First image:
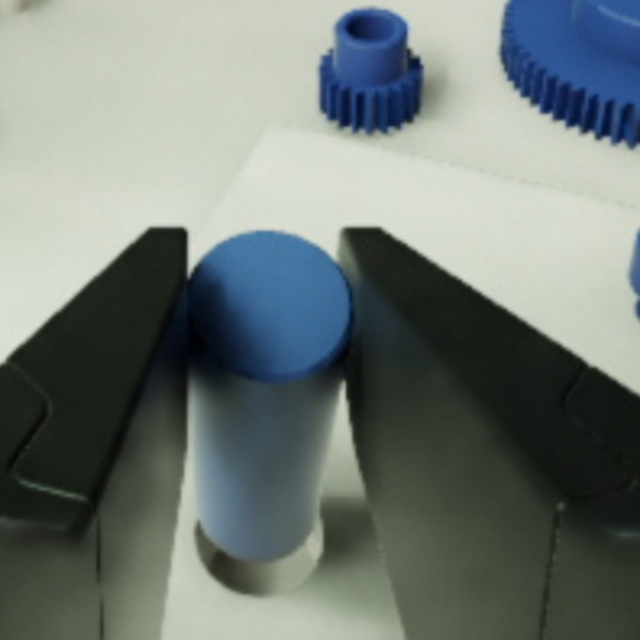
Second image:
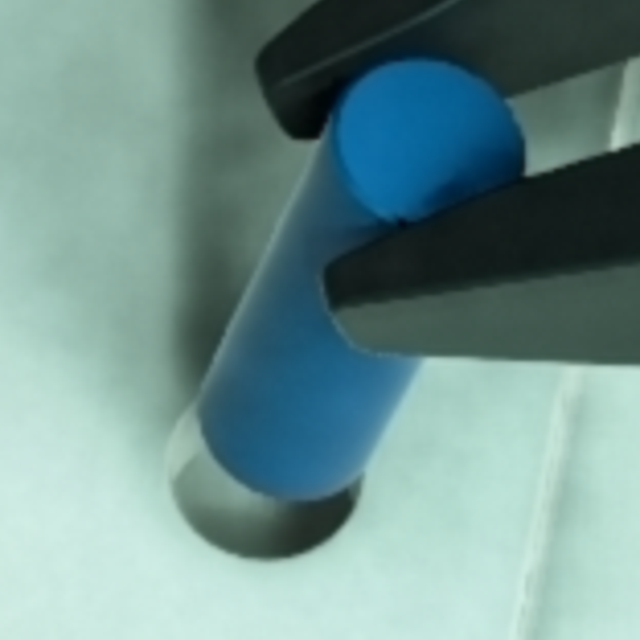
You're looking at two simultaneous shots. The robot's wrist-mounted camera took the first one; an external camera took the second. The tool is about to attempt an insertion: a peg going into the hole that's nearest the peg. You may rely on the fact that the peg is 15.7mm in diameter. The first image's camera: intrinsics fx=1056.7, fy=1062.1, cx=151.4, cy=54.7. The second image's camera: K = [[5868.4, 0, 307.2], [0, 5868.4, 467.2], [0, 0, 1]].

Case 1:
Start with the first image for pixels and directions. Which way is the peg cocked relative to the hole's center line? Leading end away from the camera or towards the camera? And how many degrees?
12.2° away
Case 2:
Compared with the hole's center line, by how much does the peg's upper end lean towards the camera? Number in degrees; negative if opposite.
12.2
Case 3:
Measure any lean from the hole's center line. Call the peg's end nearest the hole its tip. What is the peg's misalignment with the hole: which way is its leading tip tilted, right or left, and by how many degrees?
Left, 3.0 degrees
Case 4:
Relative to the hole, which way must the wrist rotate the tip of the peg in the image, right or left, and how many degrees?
Right, 3.0 degrees
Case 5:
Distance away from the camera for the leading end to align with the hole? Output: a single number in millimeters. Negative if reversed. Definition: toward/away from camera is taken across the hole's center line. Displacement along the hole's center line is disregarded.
1.5
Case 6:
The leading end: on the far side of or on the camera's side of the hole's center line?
camera's side
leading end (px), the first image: (256, 498)
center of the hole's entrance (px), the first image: (258, 532)
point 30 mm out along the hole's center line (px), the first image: (247, 388)
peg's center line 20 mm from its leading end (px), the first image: (260, 431)
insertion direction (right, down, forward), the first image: [0.10, 0.81, 0.57]
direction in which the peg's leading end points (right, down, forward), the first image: [0.05, 0.68, 0.73]
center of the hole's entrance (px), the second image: (265, 466)
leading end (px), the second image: (286, 420)
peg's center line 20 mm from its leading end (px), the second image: (342, 312)
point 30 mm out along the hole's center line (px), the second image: (278, 340)
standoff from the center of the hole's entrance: 10.4 mm
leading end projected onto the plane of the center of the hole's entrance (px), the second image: (282, 462)
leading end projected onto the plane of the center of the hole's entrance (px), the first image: (259, 543)
